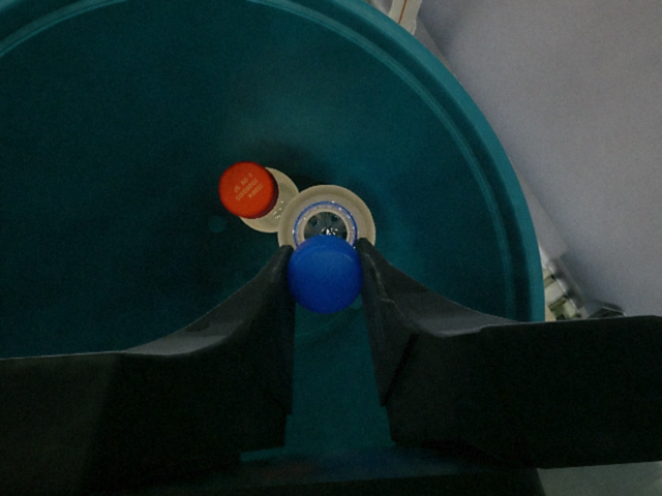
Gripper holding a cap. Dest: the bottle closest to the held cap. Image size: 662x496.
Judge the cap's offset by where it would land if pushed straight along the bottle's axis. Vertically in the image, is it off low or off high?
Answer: Low
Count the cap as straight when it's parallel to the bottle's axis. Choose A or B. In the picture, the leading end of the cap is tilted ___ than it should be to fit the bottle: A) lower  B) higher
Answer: B
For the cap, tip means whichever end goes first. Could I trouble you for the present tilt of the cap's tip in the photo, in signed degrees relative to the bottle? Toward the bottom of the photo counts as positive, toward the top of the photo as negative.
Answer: -13°
